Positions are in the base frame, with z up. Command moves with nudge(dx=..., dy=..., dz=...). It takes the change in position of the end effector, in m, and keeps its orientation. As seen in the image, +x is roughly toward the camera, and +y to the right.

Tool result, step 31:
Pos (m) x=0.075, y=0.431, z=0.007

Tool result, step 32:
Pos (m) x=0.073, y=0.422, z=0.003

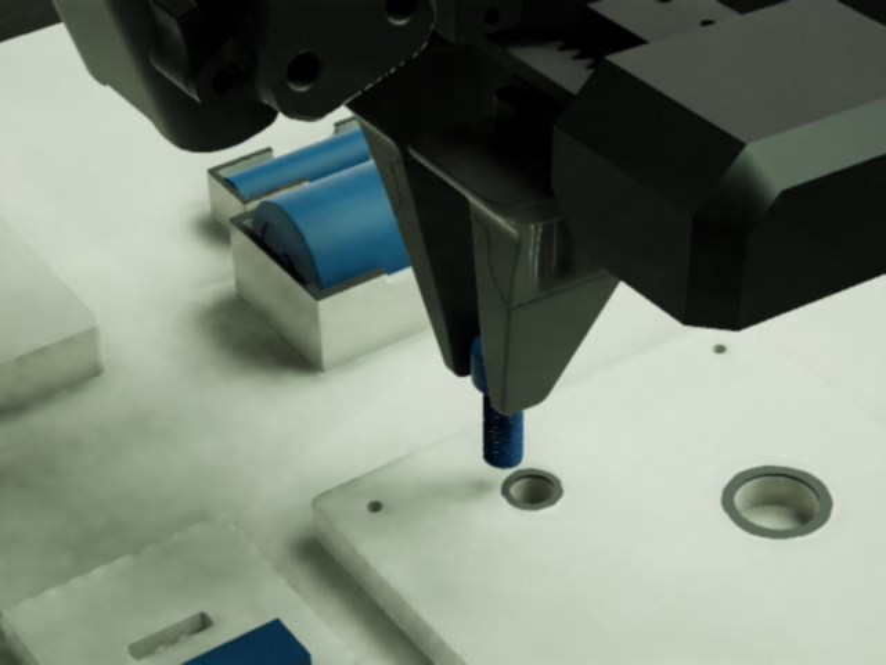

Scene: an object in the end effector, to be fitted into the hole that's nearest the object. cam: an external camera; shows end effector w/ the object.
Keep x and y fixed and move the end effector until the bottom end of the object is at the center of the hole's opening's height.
nudge(dx=0.000, dy=0.000, dz=-0.007)

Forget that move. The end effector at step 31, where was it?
x=0.075, y=0.431, z=0.007

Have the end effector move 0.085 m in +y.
nudge(dx=0.000, dy=0.085, dz=0.000)
